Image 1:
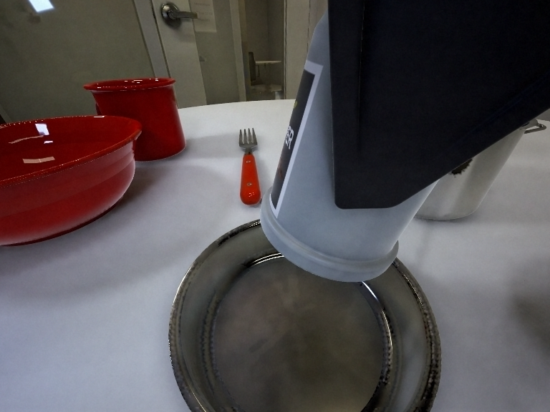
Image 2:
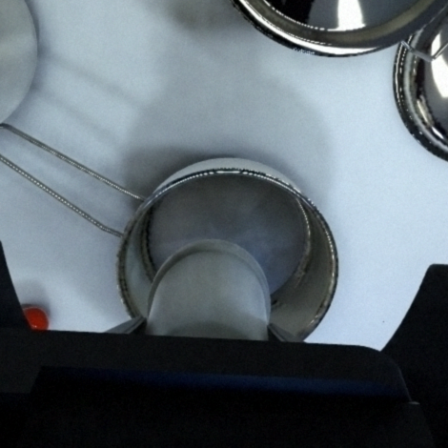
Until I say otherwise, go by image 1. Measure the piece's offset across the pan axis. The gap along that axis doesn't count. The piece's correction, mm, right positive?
-7.3 mm

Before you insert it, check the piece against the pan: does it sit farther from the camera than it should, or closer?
Farther

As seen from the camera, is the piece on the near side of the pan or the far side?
far

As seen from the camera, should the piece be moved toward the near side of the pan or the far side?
near

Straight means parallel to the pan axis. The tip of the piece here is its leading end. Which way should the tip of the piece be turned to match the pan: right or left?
Right

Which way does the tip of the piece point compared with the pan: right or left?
Left
